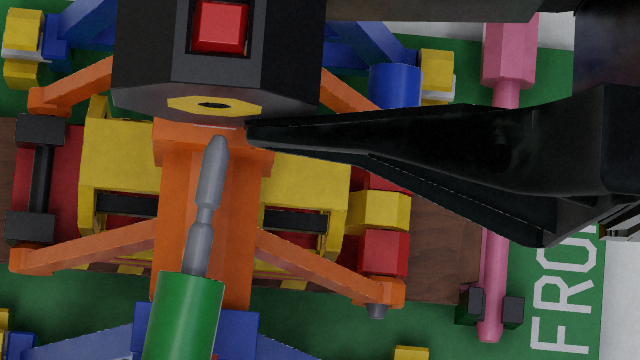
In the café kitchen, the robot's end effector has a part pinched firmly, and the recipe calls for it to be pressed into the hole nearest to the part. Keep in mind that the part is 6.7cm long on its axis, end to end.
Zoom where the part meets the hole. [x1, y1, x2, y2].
[100, 50, 310, 260]
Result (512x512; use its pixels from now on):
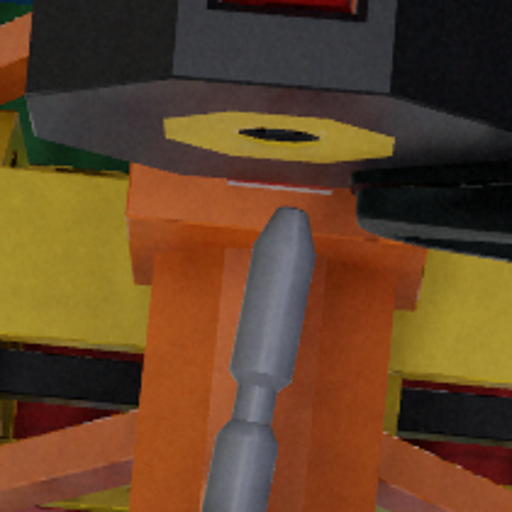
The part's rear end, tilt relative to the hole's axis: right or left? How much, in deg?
7° left
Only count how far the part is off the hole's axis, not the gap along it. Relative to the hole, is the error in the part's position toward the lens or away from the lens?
Toward the lens
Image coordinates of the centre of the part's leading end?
x=292, y=208
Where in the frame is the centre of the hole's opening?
x=279, y=136
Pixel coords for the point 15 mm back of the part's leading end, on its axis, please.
x=262, y=363
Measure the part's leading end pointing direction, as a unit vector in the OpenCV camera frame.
[0.18, -0.97, 0.14]
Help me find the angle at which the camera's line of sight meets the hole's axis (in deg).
79
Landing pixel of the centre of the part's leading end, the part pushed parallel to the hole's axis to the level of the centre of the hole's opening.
x=299, y=123
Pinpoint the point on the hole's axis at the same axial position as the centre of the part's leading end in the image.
x=273, y=220
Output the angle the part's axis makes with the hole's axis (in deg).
7
